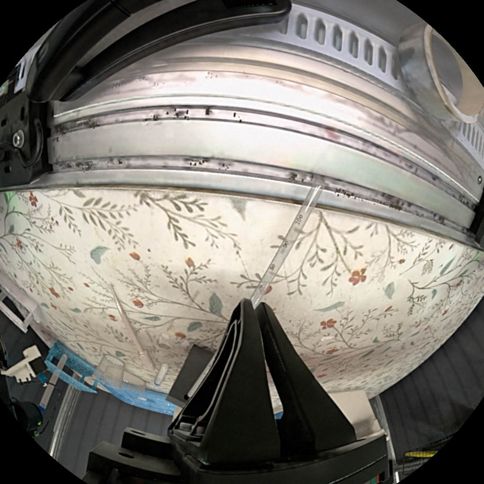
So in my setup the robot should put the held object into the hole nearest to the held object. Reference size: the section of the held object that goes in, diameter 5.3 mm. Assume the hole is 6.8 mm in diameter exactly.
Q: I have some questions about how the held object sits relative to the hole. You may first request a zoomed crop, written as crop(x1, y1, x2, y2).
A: crop(140, 330, 240, 430)
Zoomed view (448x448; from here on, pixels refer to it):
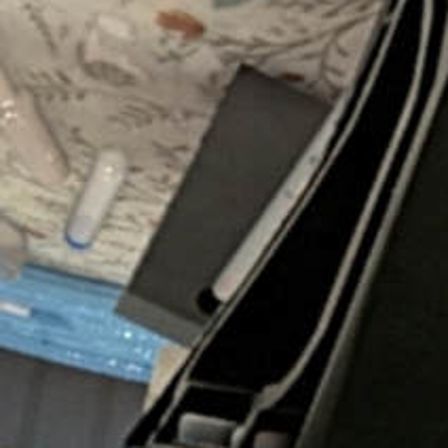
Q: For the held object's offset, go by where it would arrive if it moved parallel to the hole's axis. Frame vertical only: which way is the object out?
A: Toward the top
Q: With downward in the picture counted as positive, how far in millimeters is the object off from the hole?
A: -3 mm
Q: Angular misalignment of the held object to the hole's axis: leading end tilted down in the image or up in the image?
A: Down
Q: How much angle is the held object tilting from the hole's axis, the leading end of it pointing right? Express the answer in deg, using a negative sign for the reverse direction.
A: -1.0
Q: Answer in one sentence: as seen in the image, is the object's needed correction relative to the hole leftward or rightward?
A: Its needed correction is leftward.
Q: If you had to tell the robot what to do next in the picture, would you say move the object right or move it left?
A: I'd say move it left.
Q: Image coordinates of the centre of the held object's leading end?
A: (223, 293)
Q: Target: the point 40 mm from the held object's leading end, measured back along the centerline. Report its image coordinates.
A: (276, 221)
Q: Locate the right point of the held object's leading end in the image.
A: (234, 295)
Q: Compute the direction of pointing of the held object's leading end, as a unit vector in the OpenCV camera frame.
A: [-0.42, 0.85, 0.31]
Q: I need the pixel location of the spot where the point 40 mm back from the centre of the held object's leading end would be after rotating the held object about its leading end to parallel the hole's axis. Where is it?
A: (269, 251)
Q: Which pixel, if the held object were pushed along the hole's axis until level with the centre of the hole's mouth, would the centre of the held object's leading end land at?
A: (223, 293)
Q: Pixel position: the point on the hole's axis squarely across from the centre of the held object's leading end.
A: (212, 301)
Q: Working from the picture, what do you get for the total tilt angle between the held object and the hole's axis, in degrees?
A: 9.4°
